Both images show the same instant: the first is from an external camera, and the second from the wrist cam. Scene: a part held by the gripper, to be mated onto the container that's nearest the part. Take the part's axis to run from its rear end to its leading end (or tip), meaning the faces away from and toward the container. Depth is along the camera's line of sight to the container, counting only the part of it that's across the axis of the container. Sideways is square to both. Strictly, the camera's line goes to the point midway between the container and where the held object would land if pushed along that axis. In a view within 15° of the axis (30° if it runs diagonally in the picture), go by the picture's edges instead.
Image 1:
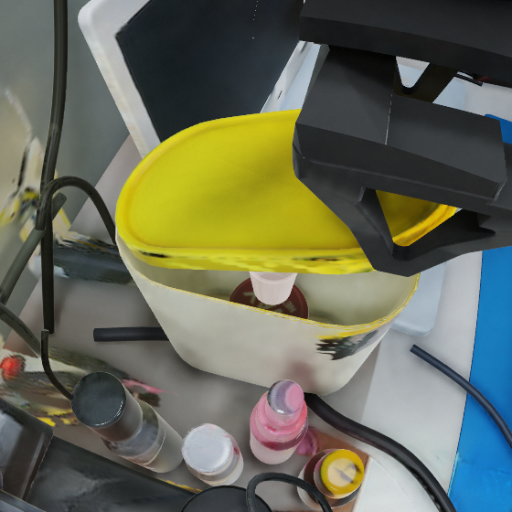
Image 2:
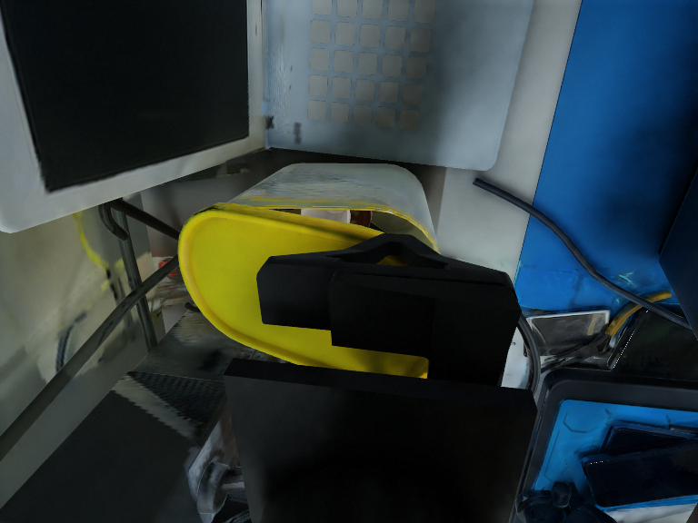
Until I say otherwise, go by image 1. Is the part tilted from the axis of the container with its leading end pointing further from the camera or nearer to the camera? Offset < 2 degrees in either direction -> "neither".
Nearer

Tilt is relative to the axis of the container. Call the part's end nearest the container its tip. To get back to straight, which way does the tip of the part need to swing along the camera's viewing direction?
Away from the camera

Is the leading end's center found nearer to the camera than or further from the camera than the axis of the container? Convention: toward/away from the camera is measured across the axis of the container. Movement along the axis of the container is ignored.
Further

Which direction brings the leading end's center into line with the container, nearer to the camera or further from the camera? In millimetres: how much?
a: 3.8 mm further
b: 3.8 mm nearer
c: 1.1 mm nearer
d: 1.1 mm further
b

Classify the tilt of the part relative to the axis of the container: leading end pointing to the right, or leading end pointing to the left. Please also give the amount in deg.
20 degrees right

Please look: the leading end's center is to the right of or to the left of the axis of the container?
Right

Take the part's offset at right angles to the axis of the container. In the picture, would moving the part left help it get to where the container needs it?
Yes
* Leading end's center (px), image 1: [272, 189]
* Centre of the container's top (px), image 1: [266, 236]
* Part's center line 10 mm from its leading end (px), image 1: [265, 174]
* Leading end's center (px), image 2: [299, 290]
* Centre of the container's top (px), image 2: [310, 270]
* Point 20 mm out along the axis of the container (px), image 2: [302, 286]
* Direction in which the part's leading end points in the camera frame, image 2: [0.47, -0.40, 0.79]
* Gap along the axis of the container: 32.4 mm
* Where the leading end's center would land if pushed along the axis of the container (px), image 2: [312, 264]
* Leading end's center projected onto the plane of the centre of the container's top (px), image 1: [271, 230]

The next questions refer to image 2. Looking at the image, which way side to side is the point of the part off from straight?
Right

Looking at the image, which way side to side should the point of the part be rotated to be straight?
Left

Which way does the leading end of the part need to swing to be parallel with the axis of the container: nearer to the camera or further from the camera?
Further

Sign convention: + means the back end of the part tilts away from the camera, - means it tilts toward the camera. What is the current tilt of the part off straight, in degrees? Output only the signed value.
+10
